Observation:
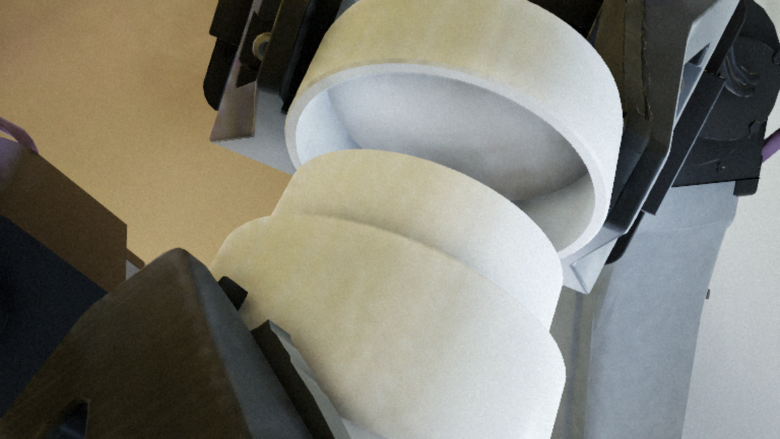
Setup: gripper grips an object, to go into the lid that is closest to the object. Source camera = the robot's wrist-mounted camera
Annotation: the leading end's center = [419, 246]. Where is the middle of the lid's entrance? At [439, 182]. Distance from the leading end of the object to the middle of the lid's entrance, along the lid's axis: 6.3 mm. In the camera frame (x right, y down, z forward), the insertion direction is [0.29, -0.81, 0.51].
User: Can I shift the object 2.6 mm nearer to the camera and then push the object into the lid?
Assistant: Not yet. Tilt the object's tail end 4 degrees to the right, pivoting on its leading end. Then make that move, and push it straight in.
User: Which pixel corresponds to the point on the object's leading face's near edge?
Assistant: [445, 166]
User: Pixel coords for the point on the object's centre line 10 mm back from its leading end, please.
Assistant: [384, 332]
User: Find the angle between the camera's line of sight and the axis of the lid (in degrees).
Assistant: 56 degrees
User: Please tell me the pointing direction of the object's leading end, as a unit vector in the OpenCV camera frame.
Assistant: [0.35, -0.79, 0.50]
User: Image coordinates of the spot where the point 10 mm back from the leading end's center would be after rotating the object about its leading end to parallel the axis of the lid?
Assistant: [391, 334]
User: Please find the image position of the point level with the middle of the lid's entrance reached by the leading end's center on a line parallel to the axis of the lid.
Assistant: [435, 195]
